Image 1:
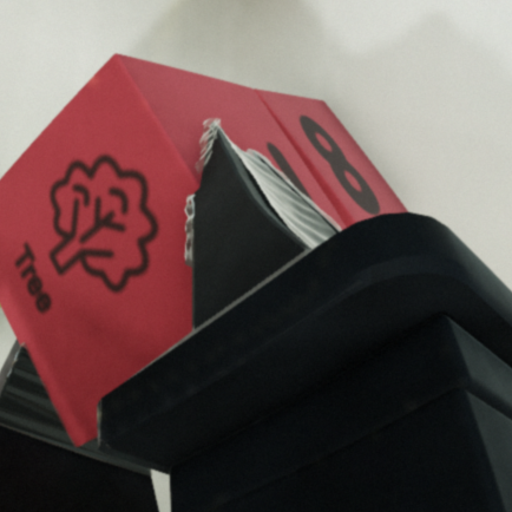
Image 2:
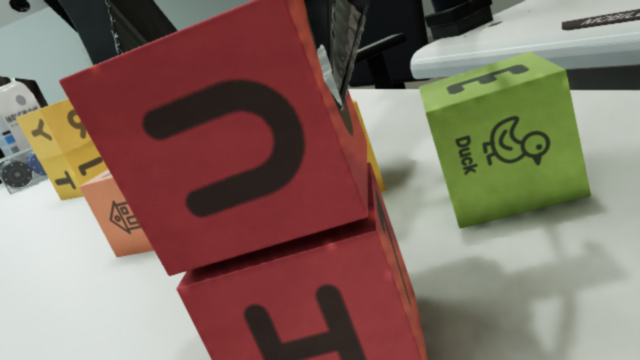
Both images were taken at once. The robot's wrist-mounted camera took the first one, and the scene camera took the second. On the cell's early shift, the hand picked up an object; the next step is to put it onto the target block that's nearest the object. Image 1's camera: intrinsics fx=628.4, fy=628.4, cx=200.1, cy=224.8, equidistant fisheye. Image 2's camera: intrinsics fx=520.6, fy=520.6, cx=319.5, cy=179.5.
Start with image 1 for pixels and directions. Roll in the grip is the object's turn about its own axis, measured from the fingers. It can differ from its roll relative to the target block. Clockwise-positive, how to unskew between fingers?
-2°
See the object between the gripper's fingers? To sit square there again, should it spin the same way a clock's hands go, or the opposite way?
It should spin the opposite way to a clock's hands, by 2°.
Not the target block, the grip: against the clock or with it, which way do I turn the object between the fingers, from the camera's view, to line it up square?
against
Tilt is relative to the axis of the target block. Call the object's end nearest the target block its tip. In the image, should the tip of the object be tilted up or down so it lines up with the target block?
up
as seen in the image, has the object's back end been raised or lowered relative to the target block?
it's been raised.
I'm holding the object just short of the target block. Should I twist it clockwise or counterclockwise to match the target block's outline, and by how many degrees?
Counterclockwise, 2 degrees.
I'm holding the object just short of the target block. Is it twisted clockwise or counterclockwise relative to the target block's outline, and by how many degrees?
Clockwise, 2 degrees.
